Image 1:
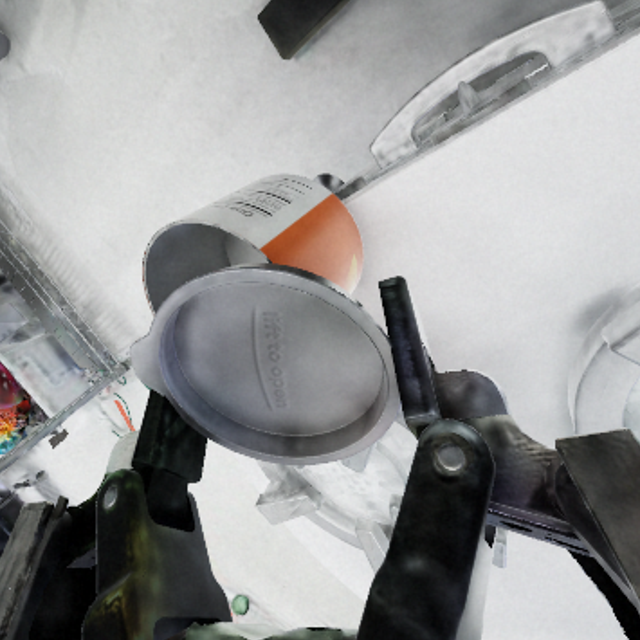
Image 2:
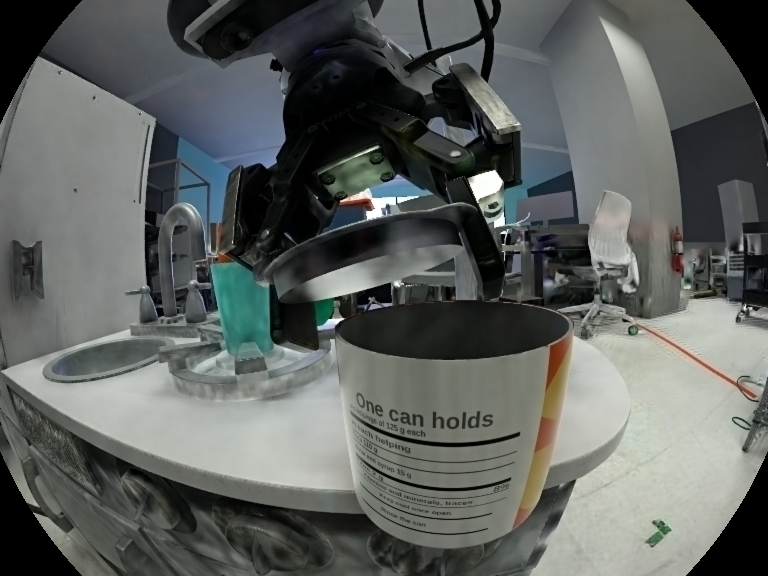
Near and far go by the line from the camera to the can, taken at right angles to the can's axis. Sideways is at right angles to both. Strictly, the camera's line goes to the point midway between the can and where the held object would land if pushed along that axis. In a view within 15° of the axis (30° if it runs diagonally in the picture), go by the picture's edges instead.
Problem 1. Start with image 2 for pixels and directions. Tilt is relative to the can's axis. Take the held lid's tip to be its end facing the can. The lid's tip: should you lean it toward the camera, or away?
away
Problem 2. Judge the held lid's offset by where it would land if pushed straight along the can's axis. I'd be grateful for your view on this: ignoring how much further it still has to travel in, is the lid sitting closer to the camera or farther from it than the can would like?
farther
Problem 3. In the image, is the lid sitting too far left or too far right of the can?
Left
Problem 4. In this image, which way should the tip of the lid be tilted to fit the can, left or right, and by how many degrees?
Left, 14 degrees
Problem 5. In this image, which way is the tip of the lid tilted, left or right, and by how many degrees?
Right, 14 degrees
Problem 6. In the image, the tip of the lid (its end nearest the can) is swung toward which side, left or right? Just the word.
right
